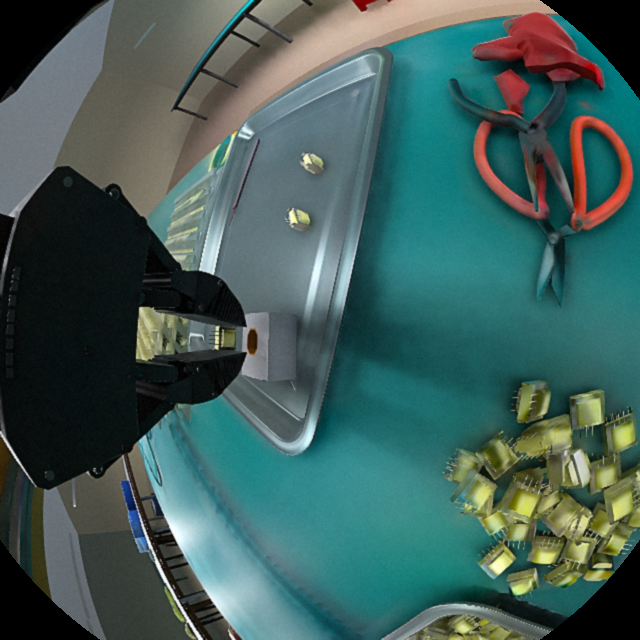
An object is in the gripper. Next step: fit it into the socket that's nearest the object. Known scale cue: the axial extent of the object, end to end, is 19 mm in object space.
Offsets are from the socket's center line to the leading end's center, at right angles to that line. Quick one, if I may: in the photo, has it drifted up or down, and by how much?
Up, 2 mm
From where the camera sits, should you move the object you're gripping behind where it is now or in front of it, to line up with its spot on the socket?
Behind
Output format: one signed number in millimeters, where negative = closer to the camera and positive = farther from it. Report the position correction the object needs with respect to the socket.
7
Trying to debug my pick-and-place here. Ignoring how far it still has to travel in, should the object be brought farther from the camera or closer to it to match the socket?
Farther
